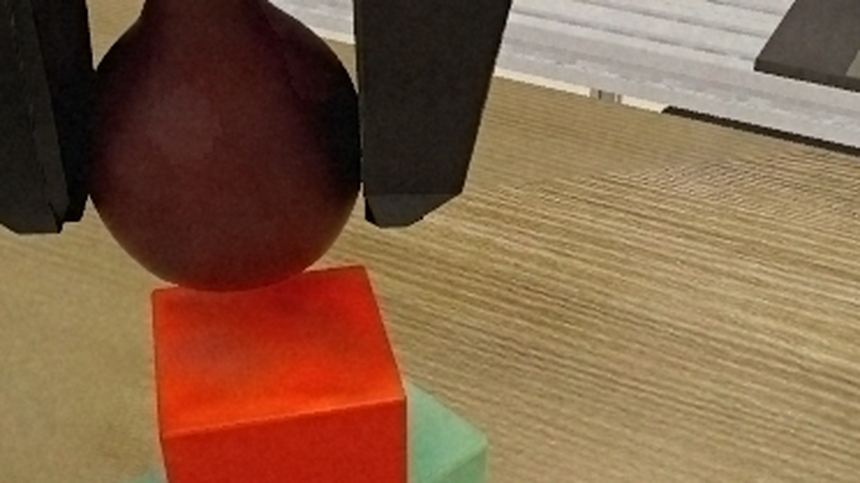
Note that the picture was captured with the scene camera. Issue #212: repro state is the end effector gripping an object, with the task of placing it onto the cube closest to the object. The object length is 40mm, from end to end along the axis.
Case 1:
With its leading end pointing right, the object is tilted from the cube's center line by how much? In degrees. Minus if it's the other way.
+1
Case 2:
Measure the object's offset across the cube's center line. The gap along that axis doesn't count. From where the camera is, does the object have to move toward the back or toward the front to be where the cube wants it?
front
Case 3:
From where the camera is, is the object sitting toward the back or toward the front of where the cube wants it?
back
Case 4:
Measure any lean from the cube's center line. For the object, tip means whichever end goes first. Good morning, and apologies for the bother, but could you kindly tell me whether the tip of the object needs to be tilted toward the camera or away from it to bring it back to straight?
Toward
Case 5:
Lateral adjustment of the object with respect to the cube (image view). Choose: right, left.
Right
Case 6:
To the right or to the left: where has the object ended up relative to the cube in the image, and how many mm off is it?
To the left, 2.7 mm
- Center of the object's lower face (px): (232, 204)
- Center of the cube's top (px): (269, 340)
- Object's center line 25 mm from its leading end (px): (208, 33)
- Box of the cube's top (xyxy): [142, 258, 409, 435]
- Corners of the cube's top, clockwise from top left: (142, 288), (363, 258), (409, 397), (159, 435)
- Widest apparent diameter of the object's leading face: 244 px
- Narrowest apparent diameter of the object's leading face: 172 px
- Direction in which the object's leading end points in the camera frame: [0.02, 0.59, 0.81]
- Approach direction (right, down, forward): [0.03, 0.74, 0.67]
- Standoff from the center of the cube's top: 15.4 mm
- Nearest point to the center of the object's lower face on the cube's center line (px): (258, 235)
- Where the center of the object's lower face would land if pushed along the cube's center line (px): (243, 307)
